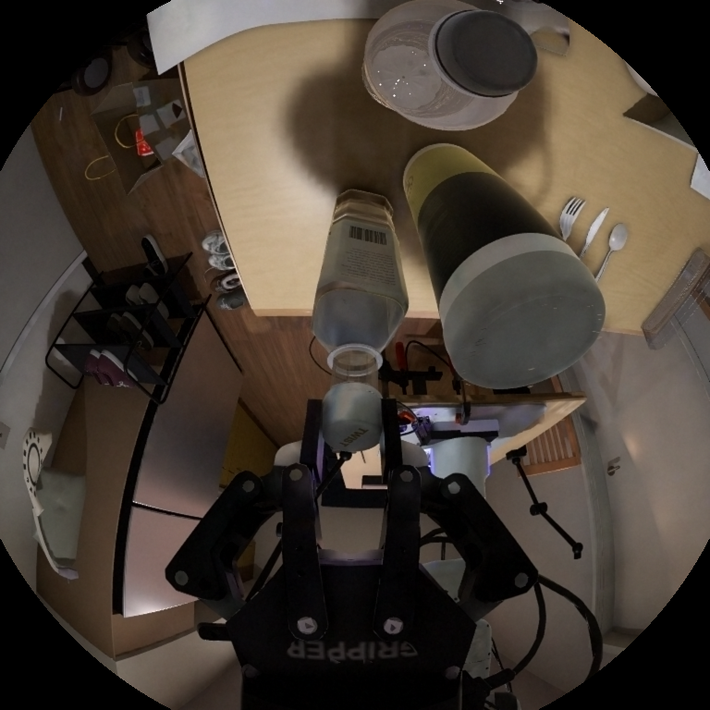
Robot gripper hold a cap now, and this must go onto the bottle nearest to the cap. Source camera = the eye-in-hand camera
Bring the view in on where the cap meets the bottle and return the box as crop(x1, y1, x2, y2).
crop(300, 360, 400, 460)
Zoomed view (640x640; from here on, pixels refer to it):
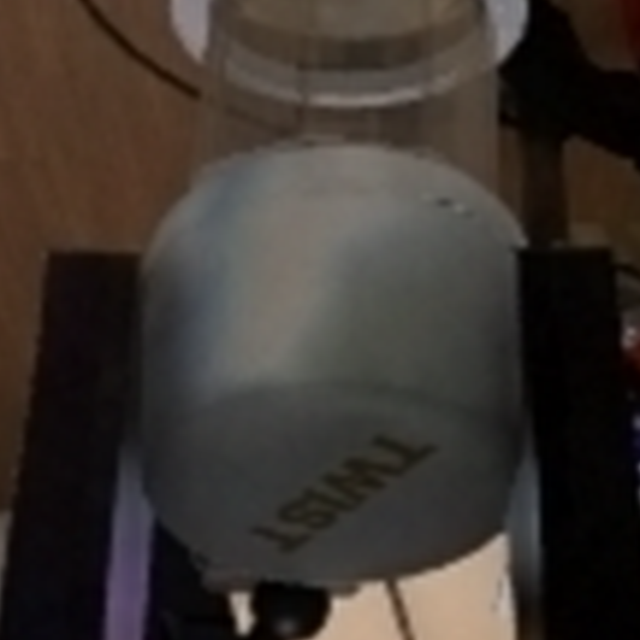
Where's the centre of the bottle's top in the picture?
(340, 212)
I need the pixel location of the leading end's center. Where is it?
(337, 278)
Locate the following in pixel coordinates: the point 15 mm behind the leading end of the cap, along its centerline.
(334, 424)
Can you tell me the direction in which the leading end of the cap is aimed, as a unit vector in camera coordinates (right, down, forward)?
[0.01, -0.64, 0.77]
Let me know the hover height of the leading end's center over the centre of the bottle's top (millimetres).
6
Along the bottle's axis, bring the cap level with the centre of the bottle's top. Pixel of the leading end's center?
(340, 211)
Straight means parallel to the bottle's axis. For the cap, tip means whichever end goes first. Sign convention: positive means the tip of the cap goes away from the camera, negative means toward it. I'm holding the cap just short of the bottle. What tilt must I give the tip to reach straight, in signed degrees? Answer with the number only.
-15
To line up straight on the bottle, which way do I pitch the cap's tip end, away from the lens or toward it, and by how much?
Toward the lens, 15°
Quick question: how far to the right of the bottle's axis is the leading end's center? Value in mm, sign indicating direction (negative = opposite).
0
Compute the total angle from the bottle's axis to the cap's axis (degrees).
15
